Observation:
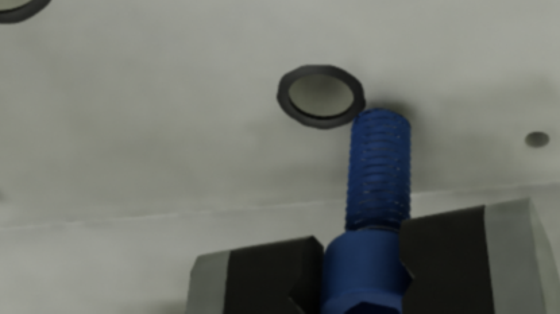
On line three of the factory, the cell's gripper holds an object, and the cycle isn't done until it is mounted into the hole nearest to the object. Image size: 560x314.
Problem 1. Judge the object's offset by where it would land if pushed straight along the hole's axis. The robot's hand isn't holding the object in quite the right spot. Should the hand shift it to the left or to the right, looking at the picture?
It should shift it to the left.
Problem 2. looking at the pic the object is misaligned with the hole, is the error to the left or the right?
to the right
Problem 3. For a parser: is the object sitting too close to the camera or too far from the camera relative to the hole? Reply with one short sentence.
It is too far from the camera.
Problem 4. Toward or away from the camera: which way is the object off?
Away from the camera
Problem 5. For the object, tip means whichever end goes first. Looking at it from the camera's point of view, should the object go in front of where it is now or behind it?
front
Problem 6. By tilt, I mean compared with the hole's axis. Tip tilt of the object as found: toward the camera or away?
As found, the tip is tilted 4° toward the camera.
